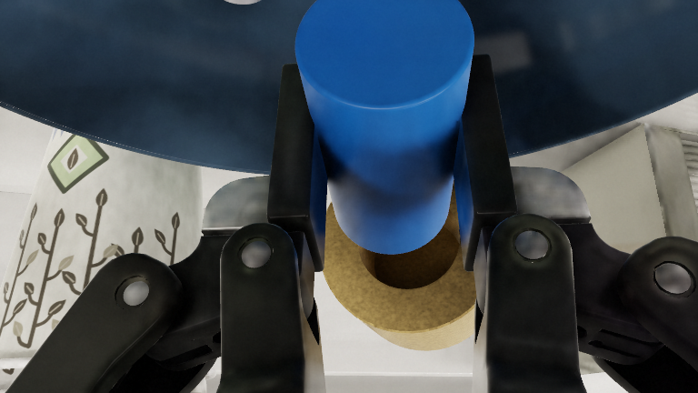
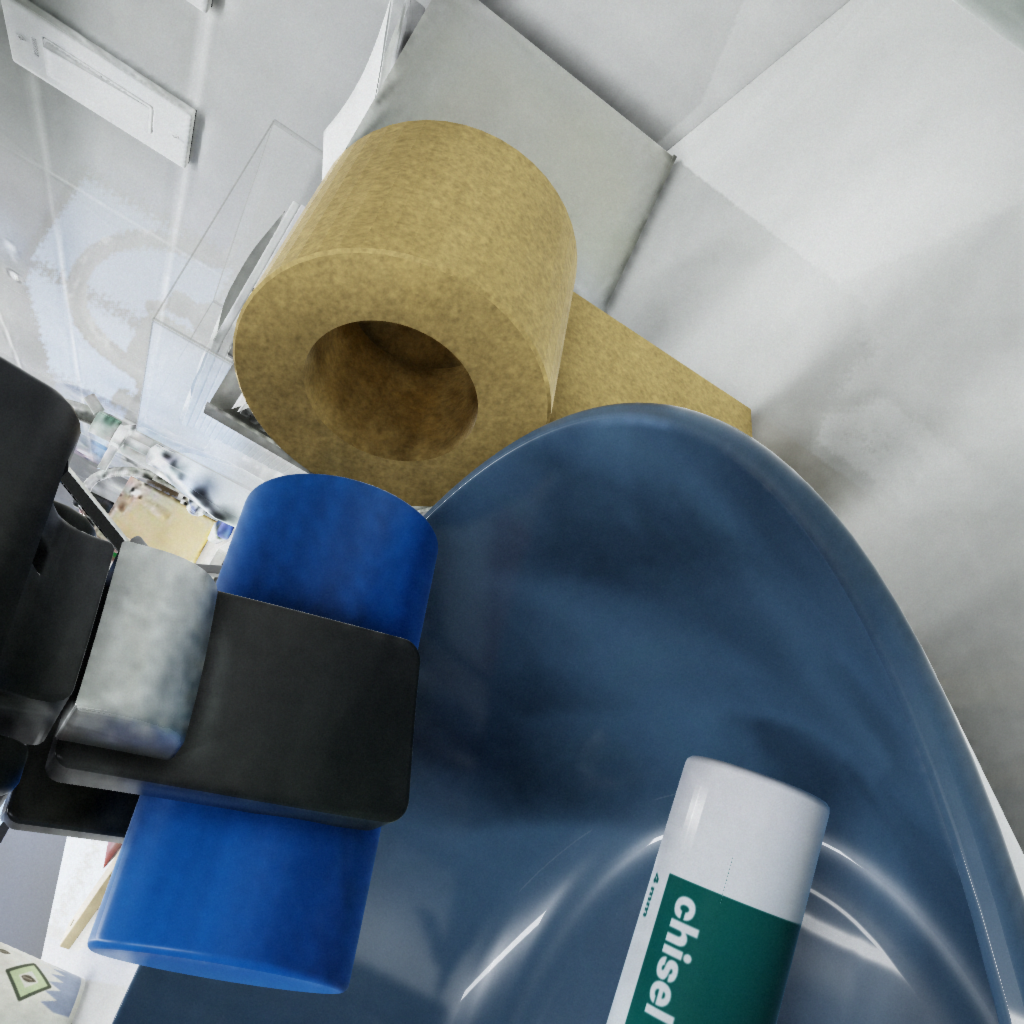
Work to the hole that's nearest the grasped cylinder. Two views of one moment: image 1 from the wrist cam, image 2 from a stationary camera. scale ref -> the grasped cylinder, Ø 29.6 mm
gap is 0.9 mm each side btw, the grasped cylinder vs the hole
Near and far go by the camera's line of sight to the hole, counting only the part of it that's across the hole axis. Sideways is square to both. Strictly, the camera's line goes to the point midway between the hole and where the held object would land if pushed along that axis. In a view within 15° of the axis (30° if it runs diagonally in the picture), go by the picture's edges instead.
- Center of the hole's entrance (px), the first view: [407, 238]
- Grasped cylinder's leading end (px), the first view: [391, 201]
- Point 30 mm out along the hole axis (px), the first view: [393, 205]
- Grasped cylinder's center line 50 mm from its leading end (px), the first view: [384, 76]
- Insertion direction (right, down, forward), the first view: [0.22, 0.35, 0.91]
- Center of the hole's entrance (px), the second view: [390, 395]
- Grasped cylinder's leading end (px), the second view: [343, 529]
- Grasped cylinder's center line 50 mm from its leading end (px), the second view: [246, 876]
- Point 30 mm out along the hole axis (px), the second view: [343, 519]
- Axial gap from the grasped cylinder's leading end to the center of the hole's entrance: 31.9 mm
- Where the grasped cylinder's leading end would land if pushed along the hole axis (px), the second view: [392, 396]
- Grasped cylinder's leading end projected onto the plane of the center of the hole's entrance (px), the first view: [407, 237]
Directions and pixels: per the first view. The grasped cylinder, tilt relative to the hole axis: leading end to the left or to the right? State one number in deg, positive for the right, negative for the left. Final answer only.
-9.4
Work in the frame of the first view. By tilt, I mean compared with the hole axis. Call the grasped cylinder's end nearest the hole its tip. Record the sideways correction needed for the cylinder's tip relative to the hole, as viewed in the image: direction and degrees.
Right, 9.4°
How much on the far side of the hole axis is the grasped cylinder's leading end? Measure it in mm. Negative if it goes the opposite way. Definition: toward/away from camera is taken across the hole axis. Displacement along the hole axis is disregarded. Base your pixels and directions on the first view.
0.5
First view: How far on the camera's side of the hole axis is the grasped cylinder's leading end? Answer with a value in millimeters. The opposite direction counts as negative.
-0.5
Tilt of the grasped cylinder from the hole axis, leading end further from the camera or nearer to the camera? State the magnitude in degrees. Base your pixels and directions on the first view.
Nearer, 3.2°
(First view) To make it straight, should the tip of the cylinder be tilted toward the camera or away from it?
The tip should be tilted 3.2° away from the camera.
